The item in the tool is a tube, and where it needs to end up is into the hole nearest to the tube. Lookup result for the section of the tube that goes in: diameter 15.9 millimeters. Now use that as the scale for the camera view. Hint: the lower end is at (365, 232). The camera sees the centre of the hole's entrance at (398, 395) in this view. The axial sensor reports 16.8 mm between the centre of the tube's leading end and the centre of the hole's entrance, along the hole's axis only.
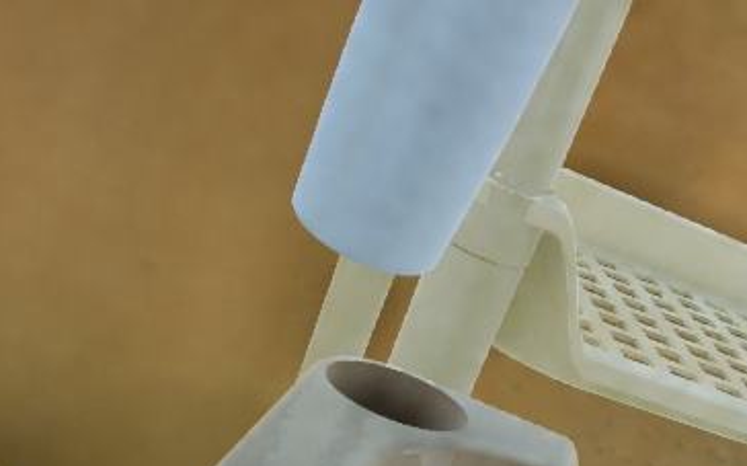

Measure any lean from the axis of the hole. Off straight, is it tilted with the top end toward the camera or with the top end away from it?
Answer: Top toward
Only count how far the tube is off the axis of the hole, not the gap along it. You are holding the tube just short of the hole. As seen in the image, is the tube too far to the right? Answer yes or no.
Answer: No
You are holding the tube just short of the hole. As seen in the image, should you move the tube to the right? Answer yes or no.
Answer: Yes
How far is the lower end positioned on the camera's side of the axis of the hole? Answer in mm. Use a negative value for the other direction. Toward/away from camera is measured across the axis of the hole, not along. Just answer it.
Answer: 4.5
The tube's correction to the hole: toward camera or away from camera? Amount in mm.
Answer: Away from camera, 4.5 mm.
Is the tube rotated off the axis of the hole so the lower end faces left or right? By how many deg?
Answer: left, 4°
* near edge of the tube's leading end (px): (350, 261)
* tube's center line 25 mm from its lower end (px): (468, 5)
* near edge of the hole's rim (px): (391, 421)
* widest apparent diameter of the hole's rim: 153 px
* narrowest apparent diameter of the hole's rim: 50 px
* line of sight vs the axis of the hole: 70°
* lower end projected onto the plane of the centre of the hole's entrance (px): (311, 378)
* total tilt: 11°
